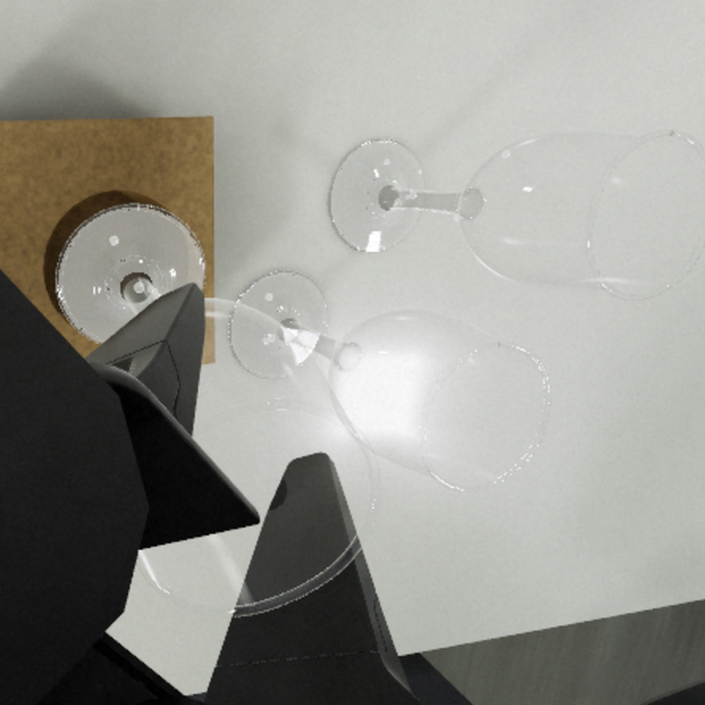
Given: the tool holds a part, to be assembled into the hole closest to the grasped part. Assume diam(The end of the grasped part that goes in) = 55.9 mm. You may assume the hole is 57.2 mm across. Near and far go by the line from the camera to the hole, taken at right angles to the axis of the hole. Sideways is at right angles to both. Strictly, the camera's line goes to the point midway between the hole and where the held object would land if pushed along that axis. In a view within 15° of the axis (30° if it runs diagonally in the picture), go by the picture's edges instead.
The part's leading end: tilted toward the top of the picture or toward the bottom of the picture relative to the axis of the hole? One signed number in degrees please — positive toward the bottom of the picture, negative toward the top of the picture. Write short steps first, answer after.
Leading end at x=130, y=277
50 mm back along its center line: x=158, y=331
If it were straight, that would be at x=178, y=303
The difference has a component of 34.8 px toward the bottom of the picture
At about 3.3 px/mm, that's 34.8 / 3.3 = 10.5 mm
Its rear end leans asin(10.5 / 50) = 12° that way, so its leading end points toward the top of the picture
=> -12
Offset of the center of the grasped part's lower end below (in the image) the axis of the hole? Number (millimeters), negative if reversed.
1.2
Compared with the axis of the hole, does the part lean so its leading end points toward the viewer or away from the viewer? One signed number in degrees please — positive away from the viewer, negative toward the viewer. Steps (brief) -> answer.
Leading end at x=130, y=277
50 mm back along its center line: x=158, y=331
If it were straight, that would be at x=178, y=303
The difference has a component of 3.2 px toward the viewer
At about 3.02 px/mm, that's 3.2 / 3.02 = 1.1 mm
Its rear end leans asin(1.1 / 50) = 1° that way, so its leading end points away from the viewer
=> 1
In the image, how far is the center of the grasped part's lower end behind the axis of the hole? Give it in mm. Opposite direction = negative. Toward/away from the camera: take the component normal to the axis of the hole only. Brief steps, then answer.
Leading end at x=130, y=277, hole at x=118, y=267
Gap along the axis ≈ 9.0 mm
Pushed straight in, it lands at x=124, y=274
Its miss has a component of 8.0 px away from the viewer
Scale that way ≈ 2.51 px/mm
Offset = 8.0 / 2.51 = 3.2 mm
=> 3.2
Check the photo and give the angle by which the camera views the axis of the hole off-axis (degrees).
18
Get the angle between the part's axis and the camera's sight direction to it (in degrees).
22
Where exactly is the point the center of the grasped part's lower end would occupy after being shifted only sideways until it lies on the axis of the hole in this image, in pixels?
x=125, y=271
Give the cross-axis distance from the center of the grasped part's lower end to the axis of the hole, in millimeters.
3.4
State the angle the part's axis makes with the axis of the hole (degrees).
12
